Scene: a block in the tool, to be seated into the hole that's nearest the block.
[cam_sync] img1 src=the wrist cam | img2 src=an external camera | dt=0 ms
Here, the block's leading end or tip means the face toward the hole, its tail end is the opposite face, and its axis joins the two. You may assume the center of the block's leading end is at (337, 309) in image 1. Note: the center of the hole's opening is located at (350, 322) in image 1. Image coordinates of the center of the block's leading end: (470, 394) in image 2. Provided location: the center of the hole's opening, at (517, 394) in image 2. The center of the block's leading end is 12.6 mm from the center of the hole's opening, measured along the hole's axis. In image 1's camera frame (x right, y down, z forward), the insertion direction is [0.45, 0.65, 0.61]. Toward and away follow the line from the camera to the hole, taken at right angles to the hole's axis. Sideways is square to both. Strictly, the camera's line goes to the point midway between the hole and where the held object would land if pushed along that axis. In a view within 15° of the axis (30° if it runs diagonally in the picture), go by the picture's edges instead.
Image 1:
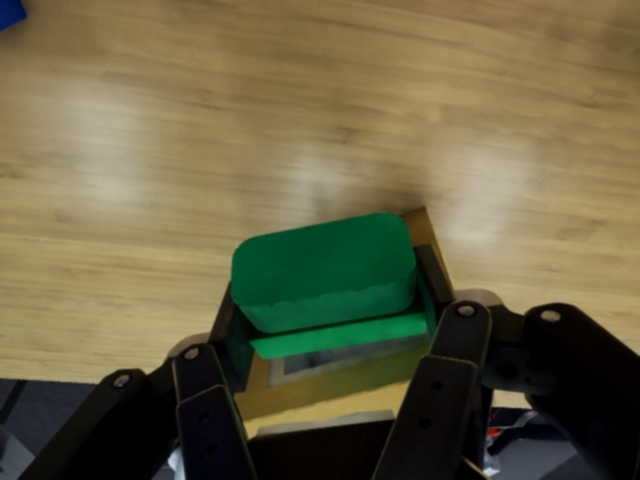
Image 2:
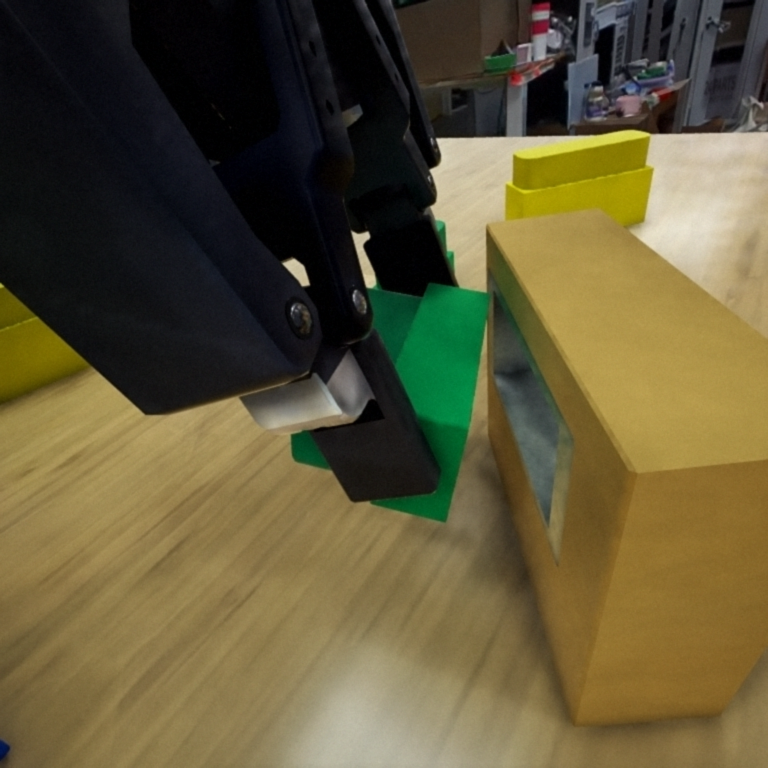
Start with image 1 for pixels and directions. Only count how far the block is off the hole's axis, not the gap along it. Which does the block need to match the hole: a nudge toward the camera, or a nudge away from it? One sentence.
It needs a nudge away from the camera.

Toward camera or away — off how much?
1 mm toward the camera.

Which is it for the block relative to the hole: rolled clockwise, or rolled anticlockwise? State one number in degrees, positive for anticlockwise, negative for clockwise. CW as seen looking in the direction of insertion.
0

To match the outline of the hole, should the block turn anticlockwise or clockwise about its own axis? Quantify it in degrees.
0°

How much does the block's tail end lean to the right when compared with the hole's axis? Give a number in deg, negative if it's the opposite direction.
8

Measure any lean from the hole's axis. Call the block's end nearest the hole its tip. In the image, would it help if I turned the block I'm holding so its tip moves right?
Yes

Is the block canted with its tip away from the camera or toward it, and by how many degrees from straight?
Tip away from the camera, 18°

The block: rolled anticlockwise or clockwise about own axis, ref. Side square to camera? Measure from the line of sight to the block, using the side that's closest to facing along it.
Clockwise
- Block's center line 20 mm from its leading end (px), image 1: (329, 286)
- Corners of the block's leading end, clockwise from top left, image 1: (261, 289), (407, 263), (426, 333), (262, 359)
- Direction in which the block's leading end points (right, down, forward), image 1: [0.19, 0.57, 0.80]
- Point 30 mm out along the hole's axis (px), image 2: (407, 406)
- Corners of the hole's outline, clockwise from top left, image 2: (493, 288), (559, 427), (548, 529), (493, 374)
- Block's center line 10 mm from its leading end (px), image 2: (434, 387)
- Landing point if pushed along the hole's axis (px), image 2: (518, 389)
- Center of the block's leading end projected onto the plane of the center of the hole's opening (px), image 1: (350, 326)
